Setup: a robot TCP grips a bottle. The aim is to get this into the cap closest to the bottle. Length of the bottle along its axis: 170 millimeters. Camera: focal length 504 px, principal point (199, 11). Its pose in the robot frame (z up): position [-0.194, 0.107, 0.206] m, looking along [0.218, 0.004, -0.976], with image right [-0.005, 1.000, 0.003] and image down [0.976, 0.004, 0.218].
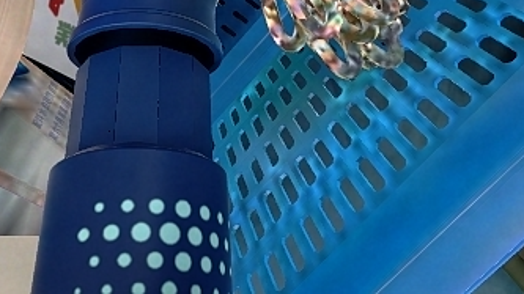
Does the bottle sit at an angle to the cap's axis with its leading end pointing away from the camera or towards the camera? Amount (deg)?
Away, 7 degrees
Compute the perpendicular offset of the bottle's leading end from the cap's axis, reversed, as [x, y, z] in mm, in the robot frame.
[-3.4, 0.5, 3.9]
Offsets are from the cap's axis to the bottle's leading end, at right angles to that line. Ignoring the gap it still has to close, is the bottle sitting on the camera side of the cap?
No
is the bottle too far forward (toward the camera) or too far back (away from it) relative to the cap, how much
too far back, 5 mm
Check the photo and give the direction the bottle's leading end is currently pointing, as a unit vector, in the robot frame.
[-0.67, -0.02, -0.75]
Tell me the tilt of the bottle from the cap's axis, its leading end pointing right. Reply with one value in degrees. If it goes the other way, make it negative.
-1
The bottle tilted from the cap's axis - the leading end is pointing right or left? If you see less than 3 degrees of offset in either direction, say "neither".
neither
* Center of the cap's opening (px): (145, 59)
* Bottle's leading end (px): (144, 79)
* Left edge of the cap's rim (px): (74, 55)
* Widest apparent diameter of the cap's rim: 140 px
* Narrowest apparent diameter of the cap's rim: 55 px
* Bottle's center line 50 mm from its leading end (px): (135, 253)
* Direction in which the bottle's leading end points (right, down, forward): [-0.02, -0.81, 0.58]
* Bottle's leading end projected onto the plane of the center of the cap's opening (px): (145, 65)
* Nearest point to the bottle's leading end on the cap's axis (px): (144, 73)
